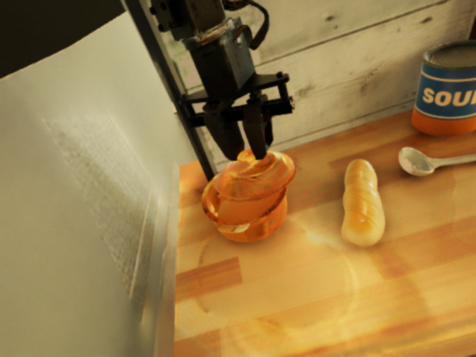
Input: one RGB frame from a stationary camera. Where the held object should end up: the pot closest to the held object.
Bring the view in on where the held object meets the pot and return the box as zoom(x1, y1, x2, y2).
zoom(130, 60, 360, 290)
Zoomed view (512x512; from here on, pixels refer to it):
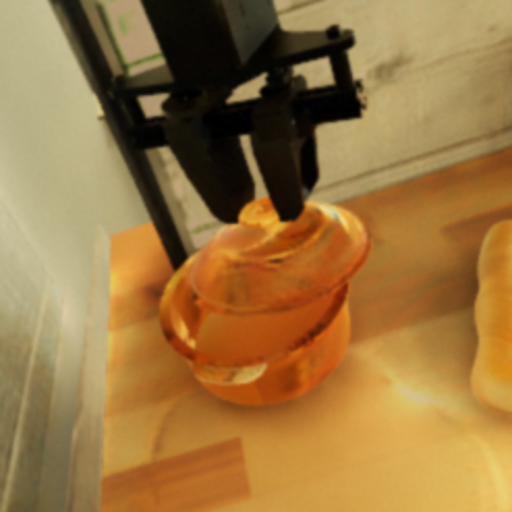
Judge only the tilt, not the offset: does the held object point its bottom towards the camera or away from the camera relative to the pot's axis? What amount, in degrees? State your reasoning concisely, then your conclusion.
If it were straight, the held object would be seen about 50° from end-on
It's seen about 59° from end-on
Its rear end leans 59 - 50 = 9° away from the camera, so its bottom points towards the camera
Answer: towards, 9°
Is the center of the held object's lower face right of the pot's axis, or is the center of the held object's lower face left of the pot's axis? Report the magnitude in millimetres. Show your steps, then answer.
Bottom at (276, 255), pot at (251, 288)
Gap along the axis ≈ 13.4 mm
Pushed straight on, it lands at (283, 276)
Its miss has a component of 34.1 px right
Scale that way ≈ 2.18 px/mm
Offset = 34.1 / 2.18 = 15.6 mm
Answer: right, 15.6 mm
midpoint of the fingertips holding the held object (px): (268, 209)
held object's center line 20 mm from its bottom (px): (264, 217)
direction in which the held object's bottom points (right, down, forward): [0.30, 0.81, 0.51]
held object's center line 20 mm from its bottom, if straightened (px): (266, 220)
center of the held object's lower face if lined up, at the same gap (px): (243, 267)
